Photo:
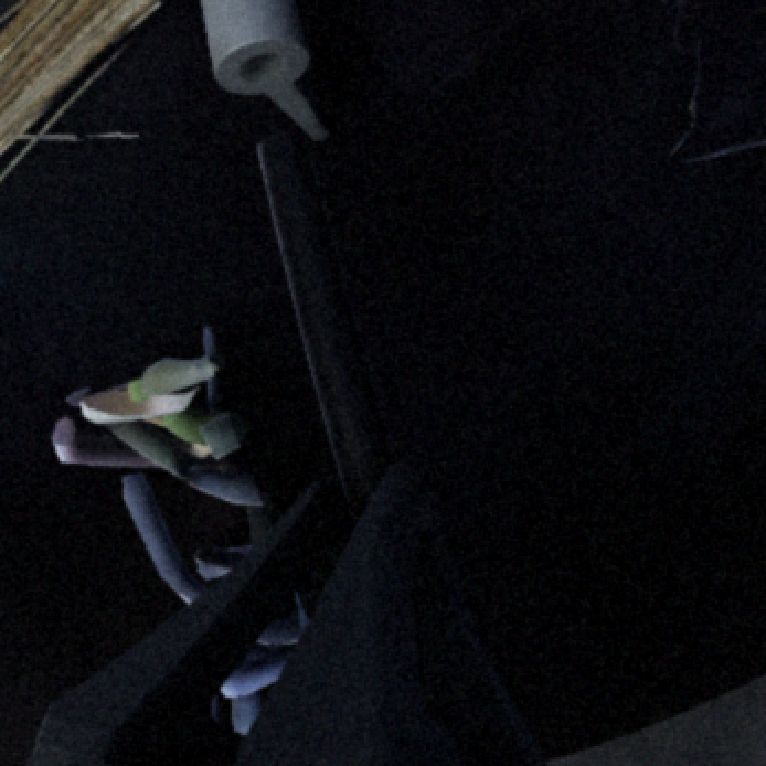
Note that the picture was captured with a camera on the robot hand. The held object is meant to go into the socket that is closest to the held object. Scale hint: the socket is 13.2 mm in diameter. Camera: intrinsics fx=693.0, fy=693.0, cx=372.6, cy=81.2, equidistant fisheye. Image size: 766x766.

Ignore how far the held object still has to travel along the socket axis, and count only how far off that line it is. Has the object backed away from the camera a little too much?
No
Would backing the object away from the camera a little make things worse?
No
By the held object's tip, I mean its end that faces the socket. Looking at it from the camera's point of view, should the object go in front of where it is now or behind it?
behind
